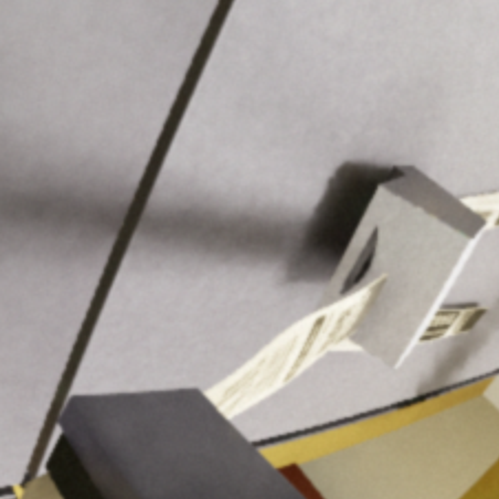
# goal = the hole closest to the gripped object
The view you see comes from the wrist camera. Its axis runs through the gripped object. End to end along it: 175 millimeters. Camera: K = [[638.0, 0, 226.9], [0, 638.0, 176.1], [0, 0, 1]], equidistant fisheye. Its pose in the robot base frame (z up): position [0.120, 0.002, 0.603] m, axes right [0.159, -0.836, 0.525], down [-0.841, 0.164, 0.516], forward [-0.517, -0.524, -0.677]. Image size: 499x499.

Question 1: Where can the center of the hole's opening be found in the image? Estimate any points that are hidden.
(363, 263)

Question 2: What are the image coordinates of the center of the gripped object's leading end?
(373, 303)

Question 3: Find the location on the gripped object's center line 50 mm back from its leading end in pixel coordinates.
(328, 336)

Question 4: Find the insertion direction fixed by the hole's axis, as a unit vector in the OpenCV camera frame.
[0.52, -0.09, 0.85]

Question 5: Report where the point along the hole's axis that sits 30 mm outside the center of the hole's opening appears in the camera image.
(333, 283)

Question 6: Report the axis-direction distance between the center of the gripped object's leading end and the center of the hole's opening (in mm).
7.9 mm

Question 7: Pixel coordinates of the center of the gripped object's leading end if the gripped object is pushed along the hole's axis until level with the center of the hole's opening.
(379, 297)

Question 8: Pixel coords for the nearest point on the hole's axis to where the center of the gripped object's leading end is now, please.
(355, 268)

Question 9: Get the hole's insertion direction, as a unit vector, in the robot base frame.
[-0.28, -0.89, -0.35]

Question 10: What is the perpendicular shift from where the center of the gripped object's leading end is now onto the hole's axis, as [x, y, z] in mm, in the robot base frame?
[8.3, 1.9, -11.4]

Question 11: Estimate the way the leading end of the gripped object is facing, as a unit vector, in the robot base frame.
[-0.37, -0.86, -0.36]

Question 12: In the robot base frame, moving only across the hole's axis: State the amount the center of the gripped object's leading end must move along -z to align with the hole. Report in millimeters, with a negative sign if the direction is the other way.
11.4

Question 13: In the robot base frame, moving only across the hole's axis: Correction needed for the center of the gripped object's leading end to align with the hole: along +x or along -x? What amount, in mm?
+x, 8.3 mm

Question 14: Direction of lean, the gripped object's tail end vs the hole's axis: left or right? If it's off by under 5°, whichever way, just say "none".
none

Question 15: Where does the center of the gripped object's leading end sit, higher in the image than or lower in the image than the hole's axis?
lower

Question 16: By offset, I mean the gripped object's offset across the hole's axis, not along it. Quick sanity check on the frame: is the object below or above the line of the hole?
Below

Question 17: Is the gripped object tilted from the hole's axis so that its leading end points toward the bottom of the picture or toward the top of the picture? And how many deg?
down, 5°

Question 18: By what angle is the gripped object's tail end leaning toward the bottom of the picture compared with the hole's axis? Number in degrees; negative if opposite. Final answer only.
-5
